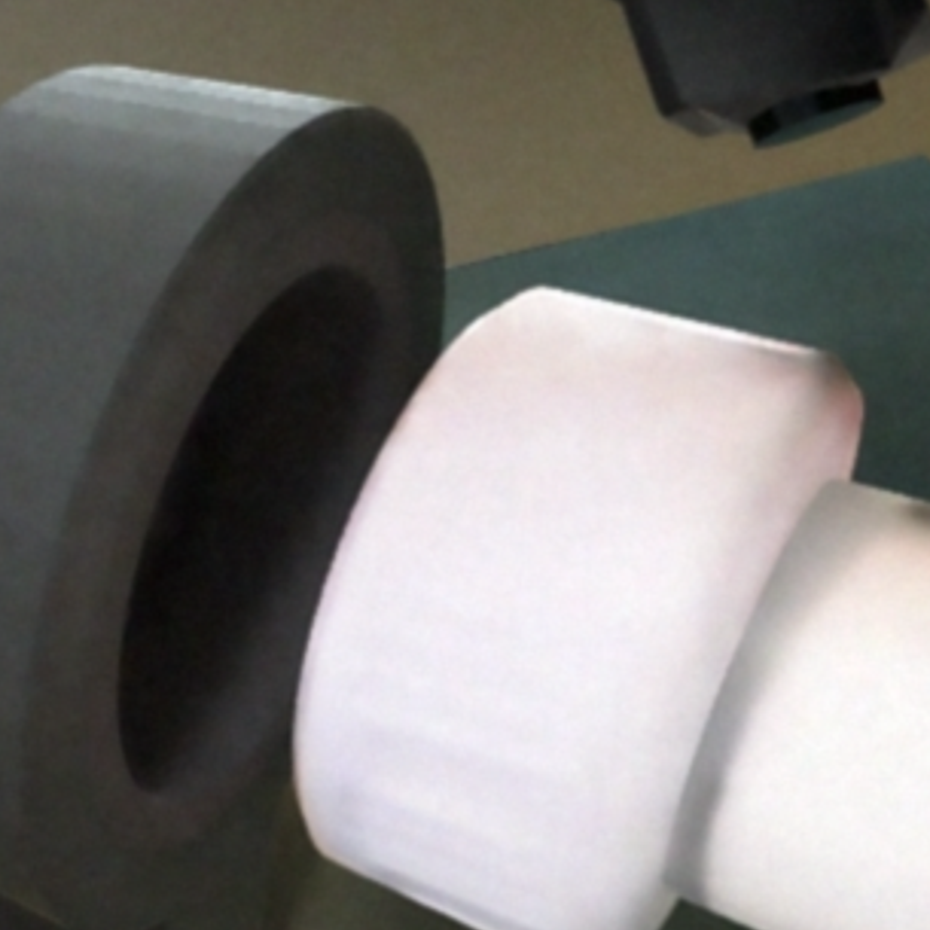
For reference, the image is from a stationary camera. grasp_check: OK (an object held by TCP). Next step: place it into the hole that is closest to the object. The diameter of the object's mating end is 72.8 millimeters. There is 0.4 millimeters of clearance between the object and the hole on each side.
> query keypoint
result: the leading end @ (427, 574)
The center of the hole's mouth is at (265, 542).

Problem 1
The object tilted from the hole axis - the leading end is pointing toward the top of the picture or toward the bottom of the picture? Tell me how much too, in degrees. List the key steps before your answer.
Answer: Leading end at (427, 574)
30 mm back along its center line: (690, 666)
If it were straight, that would be at (693, 661)
The difference has a component of 5.4 px toward the bottom of the picture
At about 9.04 px/mm, that's 5.4 / 9.04 = 0.6 mm
Its rear end leans asin(0.6 / 30) = 1° that way, so its leading end points toward the top of the picture
Final answer: 1 degree up
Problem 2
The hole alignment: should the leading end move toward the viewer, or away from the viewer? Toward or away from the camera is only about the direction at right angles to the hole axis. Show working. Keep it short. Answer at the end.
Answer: Leading end at (427, 574), hole at (265, 542)
Gap along the axis ≈ 21.1 mm
Pushed straight in, it lands at (266, 522)
Its miss has a component of 6.1 px toward the viewer
Scale that way ≈ 2.76 px/mm
Offset = 6.1 / 2.76 = 2.2 mm
Final answer: Away
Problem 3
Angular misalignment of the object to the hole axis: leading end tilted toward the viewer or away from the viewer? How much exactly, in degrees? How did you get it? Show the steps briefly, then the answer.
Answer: If it were straight, the object would be seen about 75° from end-on
It's seen about 74° from end-on
Its rear end leans 75 - 74 = 1° toward the viewer, so its leading end points away from the viewer
Final answer: 1 degree away
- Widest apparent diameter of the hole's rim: 568 px
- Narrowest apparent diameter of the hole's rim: 204 px
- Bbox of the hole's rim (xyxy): [117, 267, 389, 802]
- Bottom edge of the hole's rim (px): (173, 804)
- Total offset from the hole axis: 3.4 mm
